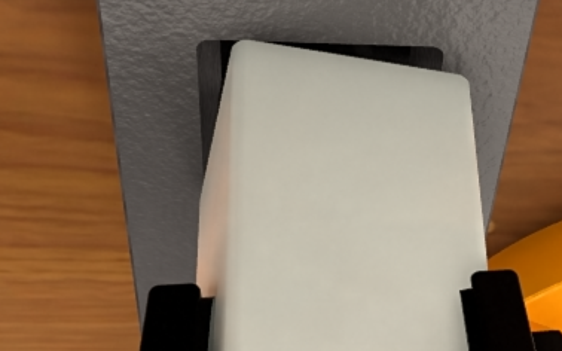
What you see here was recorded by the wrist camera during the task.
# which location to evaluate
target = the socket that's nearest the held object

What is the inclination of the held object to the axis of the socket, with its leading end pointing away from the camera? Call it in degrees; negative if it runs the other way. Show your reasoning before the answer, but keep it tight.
If it were straight, the held object would be seen about 44° from end-on
It's seen about 44° from end-on
Its rear end leans 44 - 44 = 0°
So: 0

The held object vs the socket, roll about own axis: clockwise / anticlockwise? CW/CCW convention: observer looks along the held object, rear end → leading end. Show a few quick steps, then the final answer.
Across its leading end, its midline runs from (215, 123) to (436, 154)
Matched to the socket, that would run from (214, 138) to (440, 140)
So it's rolled about 10° clockwise
So: clockwise

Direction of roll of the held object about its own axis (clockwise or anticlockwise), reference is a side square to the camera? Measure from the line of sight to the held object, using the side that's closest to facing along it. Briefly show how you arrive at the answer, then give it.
Across its leading end, its midline runs from (215, 123) to (436, 154)
Square to the camera, that would run from (214, 143) to (441, 135)
So it's rolled about 14° clockwise
So: clockwise

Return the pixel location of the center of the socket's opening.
(318, 133)

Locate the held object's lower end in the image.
(329, 139)

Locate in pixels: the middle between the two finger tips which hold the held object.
(337, 332)

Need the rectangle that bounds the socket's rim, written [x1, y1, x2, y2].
[195, 39, 445, 212]

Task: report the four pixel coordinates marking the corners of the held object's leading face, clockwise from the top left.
(234, 33), (471, 73), (407, 225), (199, 201)

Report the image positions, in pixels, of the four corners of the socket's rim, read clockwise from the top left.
(195, 39), (445, 46), (419, 212), (205, 211)

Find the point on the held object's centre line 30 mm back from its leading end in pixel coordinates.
(333, 300)

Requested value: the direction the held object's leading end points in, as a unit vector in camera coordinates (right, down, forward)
[-0.10, -0.63, 0.77]

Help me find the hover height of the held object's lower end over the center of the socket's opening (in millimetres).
1.4 mm

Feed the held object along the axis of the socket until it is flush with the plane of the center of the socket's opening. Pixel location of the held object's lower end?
(329, 133)

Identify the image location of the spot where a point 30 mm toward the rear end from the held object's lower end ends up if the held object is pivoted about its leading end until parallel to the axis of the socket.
(331, 298)

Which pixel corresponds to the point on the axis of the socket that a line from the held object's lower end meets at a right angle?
(318, 140)
